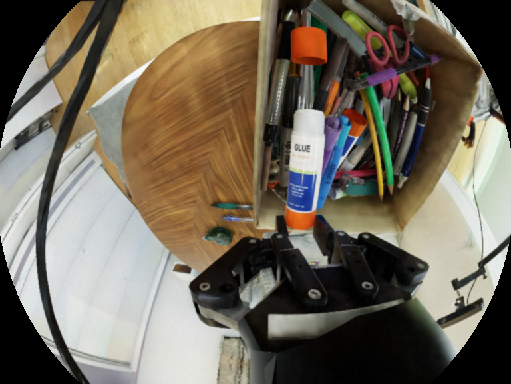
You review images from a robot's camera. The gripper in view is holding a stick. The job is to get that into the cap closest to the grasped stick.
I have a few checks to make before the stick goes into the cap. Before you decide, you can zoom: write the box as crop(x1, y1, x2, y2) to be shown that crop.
crop(210, 20, 410, 220)
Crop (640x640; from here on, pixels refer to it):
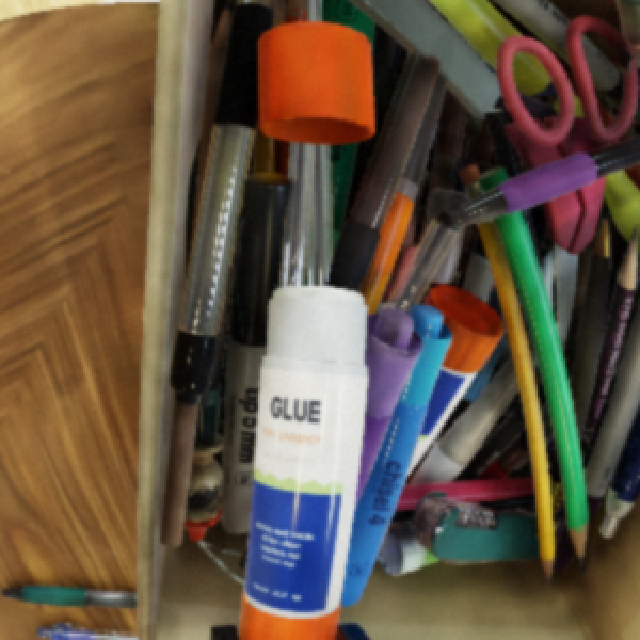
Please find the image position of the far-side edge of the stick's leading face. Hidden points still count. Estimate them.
(318, 297)
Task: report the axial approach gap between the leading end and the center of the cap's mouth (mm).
41 mm
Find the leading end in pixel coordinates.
(318, 291)
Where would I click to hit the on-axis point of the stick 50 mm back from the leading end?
(307, 490)
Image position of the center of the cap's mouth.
(317, 131)
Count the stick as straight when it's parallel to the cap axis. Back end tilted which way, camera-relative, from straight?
Toward the camera.
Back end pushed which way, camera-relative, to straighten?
Away from the camera.
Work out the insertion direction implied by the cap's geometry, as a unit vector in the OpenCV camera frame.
[-0.03, -0.90, -0.44]
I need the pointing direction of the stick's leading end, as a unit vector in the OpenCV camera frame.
[0.01, -0.95, -0.32]
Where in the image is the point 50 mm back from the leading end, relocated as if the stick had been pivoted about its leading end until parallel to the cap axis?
(308, 483)
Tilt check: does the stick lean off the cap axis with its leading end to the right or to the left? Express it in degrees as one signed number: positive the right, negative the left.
0.0
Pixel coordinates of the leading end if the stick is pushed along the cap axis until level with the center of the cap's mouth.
(317, 131)
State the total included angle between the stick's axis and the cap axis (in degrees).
8.0°
